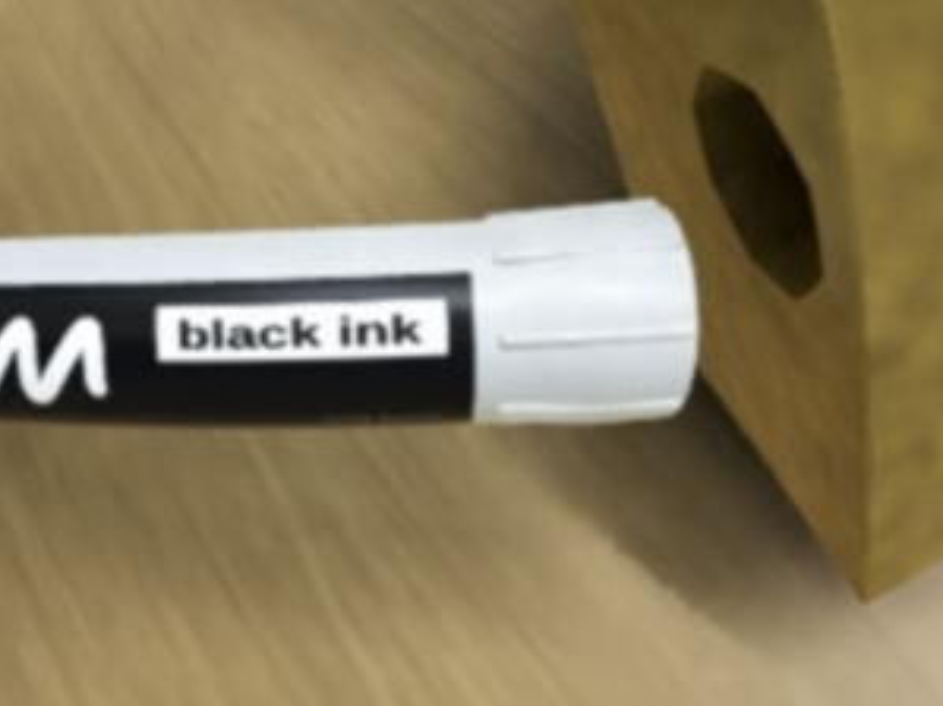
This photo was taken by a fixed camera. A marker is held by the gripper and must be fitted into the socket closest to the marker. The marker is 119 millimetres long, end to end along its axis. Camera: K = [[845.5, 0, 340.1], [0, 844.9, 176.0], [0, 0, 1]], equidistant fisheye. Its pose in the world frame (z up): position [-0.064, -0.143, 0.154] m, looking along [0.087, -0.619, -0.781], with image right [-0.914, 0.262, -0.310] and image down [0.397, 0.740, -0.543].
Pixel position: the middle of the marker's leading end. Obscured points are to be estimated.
x=663, y=310
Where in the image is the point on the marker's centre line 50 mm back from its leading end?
x=107, y=331
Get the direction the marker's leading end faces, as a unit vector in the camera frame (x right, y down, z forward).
[1.00, -0.04, -0.07]
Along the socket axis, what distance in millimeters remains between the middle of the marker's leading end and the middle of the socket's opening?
13.1 mm
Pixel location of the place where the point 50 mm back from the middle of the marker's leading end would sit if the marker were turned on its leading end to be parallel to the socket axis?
x=161, y=509
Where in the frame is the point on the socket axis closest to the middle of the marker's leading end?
x=631, y=242
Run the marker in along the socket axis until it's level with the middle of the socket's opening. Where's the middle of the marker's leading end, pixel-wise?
x=786, y=249
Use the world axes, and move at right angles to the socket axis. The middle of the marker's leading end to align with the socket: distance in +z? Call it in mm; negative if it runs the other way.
1.9
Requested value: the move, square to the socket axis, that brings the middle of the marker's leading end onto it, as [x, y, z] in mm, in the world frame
[0.0, -6.6, 1.9]
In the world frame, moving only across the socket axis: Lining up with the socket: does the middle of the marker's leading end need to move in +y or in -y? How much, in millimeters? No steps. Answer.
-y, 6.6 mm
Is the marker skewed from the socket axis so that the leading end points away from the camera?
Yes
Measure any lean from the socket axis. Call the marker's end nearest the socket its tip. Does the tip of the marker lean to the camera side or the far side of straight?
It leans to the far side, by 6°.
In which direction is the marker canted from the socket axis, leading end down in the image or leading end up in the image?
Down
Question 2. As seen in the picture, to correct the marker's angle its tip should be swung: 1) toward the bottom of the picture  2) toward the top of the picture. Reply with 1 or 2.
2
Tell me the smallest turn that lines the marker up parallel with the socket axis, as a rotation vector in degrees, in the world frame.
[0, 14, 16]
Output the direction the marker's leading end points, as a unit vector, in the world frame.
[-0.93, 0.27, -0.23]
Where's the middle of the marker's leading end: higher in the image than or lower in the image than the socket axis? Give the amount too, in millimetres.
Lower, 6.8 mm
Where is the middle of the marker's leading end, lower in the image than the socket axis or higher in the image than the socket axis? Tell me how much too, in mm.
Lower, 6.8 mm
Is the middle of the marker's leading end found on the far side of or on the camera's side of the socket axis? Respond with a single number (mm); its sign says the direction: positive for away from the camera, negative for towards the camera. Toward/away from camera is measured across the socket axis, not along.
-0.9
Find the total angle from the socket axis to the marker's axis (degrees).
21°
